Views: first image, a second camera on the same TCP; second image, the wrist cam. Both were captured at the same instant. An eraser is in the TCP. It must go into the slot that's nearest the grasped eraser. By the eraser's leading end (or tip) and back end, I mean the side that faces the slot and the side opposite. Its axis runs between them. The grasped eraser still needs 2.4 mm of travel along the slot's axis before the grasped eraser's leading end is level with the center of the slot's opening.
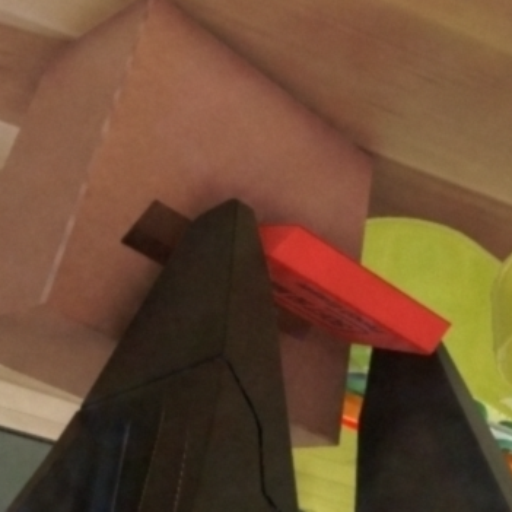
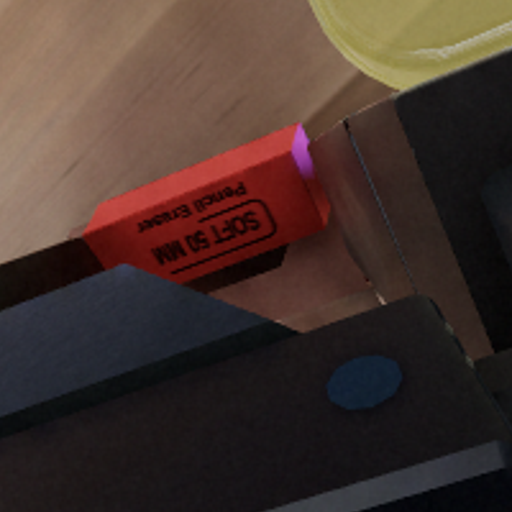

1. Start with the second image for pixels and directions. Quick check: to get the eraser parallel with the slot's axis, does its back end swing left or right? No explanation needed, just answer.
right
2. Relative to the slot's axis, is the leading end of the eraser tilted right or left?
right
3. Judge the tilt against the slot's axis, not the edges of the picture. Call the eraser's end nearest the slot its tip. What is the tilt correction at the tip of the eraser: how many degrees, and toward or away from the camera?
13° toward the camera
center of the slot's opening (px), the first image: x=232, y=274
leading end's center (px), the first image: x=287, y=286
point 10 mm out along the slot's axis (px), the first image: x=273, y=263
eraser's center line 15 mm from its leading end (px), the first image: x=346, y=291
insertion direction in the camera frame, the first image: [-0.71, 0.31, 0.63]
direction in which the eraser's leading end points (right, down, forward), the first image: [-0.65, 0.13, 0.75]
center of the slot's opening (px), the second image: x=183, y=286
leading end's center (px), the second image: x=230, y=250
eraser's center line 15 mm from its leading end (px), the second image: x=200, y=197
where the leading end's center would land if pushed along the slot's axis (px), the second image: x=235, y=260
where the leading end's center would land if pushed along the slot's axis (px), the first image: x=278, y=289
